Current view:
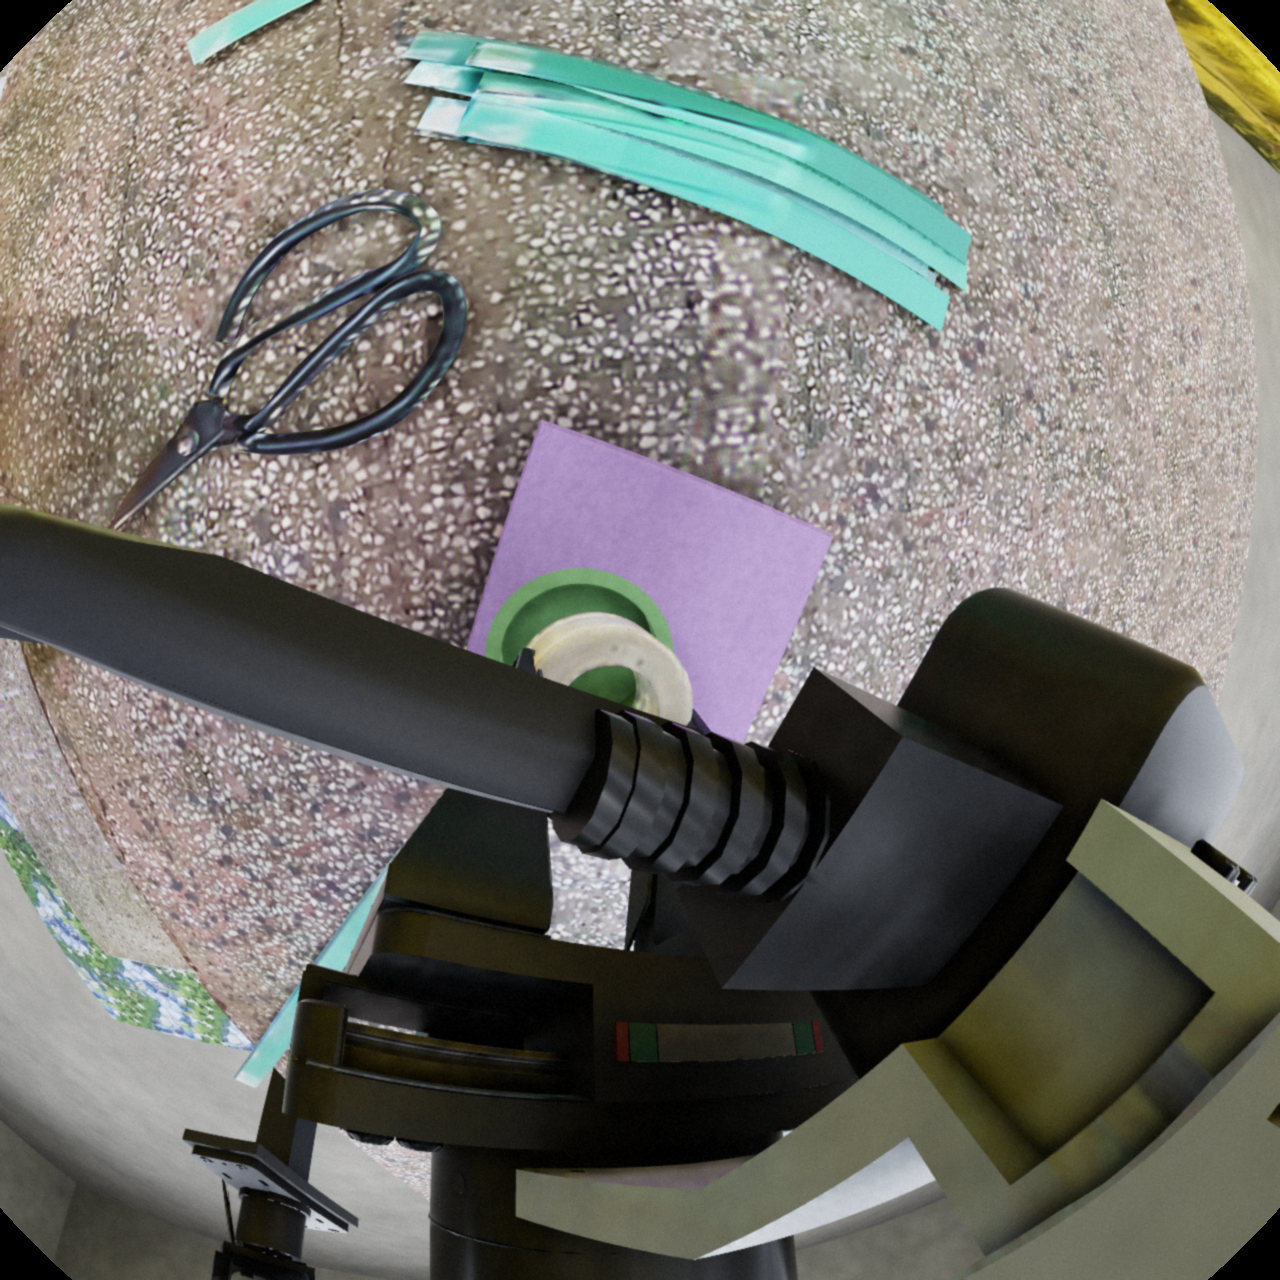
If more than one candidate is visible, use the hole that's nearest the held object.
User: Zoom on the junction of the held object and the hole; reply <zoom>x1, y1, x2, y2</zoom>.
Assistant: <zoom>400, 480, 750, 830</zoom>
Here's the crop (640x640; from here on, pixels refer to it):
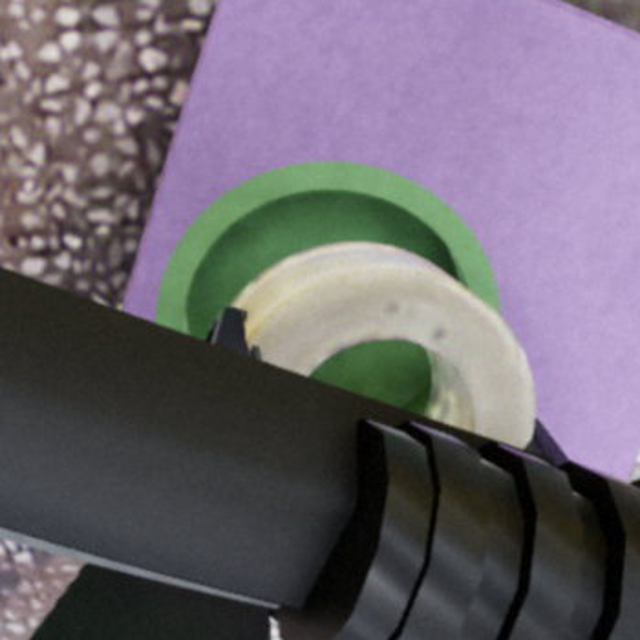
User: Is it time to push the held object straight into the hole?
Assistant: No. Swing the held object's rear end 8° to the left and 2° away from the viewer, pivoting on its leading end. Move the held object 1.0 mm to the left and 3.2 mm toward the viewer. Then push it straight in.
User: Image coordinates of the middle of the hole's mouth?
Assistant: [329, 331]
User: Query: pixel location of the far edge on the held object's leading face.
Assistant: [383, 511]
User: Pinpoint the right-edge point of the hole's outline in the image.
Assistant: [472, 296]
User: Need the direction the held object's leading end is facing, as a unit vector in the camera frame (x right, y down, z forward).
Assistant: [-0.30, -0.25, 0.92]
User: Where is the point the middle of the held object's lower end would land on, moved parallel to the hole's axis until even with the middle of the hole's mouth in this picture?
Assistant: [340, 348]
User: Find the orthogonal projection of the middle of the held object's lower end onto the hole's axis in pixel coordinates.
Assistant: [338, 366]
